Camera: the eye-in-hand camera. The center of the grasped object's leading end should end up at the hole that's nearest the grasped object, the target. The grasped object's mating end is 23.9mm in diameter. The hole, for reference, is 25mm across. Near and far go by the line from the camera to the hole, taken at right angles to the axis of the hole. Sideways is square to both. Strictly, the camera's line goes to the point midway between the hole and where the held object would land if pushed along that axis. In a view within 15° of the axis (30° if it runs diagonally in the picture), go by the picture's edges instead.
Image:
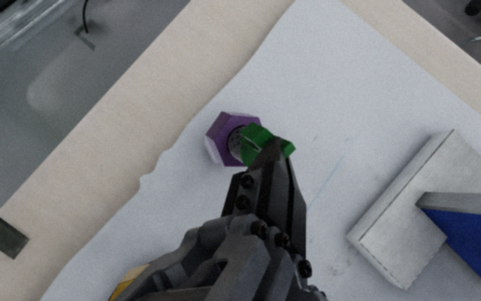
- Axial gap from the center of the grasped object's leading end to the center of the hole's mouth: 2 mm
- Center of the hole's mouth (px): [242, 142]
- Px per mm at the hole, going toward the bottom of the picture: 1.4
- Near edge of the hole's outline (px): [228, 134]
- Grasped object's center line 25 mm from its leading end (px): [257, 150]
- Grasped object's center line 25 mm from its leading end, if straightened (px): [257, 150]
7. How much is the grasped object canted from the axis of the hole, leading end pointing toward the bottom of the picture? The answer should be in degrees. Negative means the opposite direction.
1
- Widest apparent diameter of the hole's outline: 35 px
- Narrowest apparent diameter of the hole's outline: 30 px
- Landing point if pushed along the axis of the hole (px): [240, 140]
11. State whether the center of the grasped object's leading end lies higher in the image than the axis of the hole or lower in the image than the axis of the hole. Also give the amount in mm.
0 mm
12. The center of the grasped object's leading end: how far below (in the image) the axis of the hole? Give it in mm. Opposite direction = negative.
0
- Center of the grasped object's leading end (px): [241, 141]
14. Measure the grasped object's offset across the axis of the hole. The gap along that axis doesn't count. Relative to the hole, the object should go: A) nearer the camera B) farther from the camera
B
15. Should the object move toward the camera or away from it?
away
